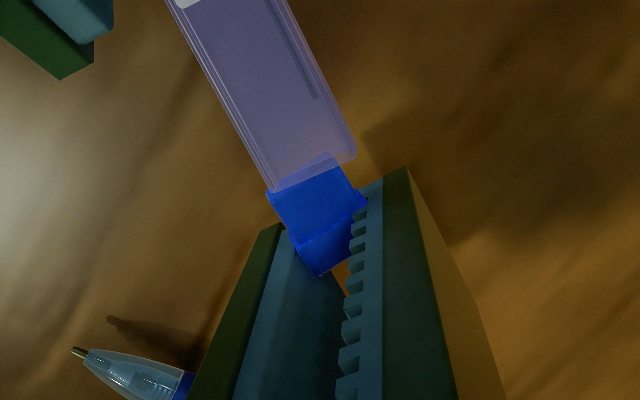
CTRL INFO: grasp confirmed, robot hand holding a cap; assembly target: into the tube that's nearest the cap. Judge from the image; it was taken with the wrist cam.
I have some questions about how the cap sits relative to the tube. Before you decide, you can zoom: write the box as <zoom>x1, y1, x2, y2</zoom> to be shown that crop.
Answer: <zoom>200, 120, 370, 290</zoom>
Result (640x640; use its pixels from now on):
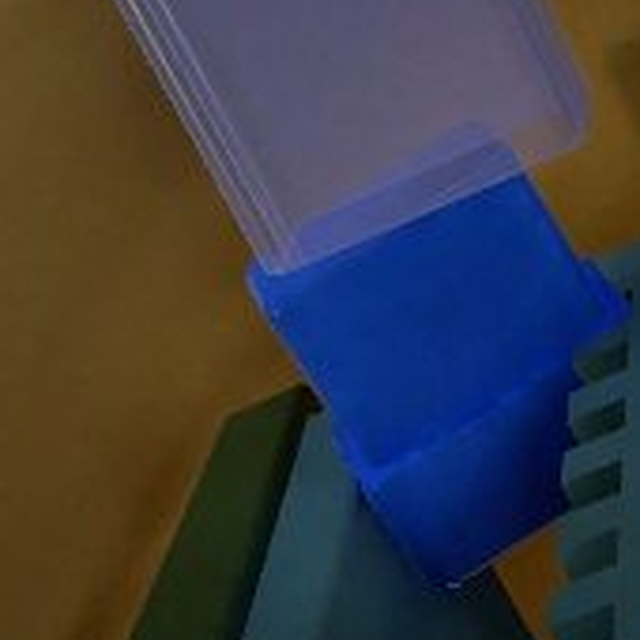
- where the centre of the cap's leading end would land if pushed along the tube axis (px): [359, 185]
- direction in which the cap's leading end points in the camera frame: [-0.46, -0.71, -0.53]

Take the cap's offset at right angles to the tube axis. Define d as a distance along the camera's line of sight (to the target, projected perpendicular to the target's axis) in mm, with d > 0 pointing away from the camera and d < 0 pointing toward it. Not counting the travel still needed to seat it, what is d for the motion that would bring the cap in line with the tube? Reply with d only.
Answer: -4

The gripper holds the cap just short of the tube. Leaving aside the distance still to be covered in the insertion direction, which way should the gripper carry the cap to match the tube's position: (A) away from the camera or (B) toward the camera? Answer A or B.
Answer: B

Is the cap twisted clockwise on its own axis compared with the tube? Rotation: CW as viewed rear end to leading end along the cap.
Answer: yes

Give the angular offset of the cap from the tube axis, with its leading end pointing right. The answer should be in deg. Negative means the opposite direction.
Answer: -4

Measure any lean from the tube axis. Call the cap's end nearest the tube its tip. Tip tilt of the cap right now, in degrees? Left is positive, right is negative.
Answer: +4°
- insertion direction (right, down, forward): [-0.44, -0.84, -0.33]
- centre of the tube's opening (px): [432, 185]

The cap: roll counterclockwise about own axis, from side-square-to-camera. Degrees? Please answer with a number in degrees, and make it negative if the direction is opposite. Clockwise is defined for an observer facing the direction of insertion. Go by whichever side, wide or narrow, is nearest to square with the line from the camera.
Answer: 0
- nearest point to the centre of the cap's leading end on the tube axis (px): [445, 209]
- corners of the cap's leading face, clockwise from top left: [235, 265], [479, 106], [513, 148], [261, 314]

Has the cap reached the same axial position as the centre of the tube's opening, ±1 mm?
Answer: yes
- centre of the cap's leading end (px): [372, 208]

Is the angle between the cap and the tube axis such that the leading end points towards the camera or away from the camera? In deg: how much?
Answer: 13° towards
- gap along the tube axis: 1 mm
